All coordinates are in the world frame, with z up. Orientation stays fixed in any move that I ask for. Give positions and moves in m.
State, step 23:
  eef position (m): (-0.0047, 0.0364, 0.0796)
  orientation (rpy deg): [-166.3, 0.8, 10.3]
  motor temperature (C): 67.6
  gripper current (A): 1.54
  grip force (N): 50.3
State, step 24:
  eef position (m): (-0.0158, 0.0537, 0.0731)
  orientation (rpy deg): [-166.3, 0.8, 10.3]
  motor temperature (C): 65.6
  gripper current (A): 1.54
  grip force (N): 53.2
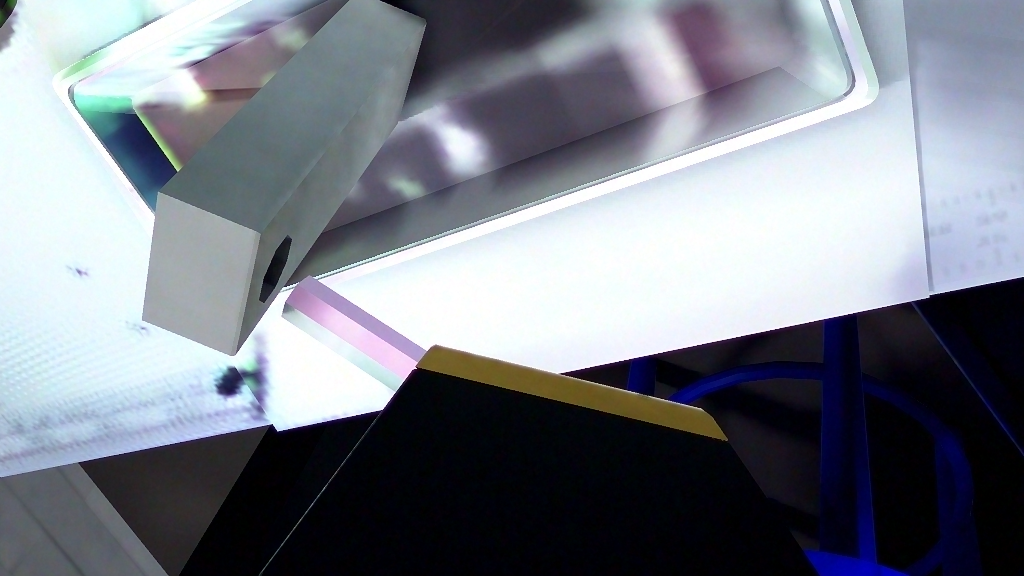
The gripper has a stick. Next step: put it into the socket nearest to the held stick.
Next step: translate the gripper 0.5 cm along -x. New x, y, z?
(-0.0208, 0.0537, 0.0731)
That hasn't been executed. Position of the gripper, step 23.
(-0.0047, 0.0364, 0.0796)
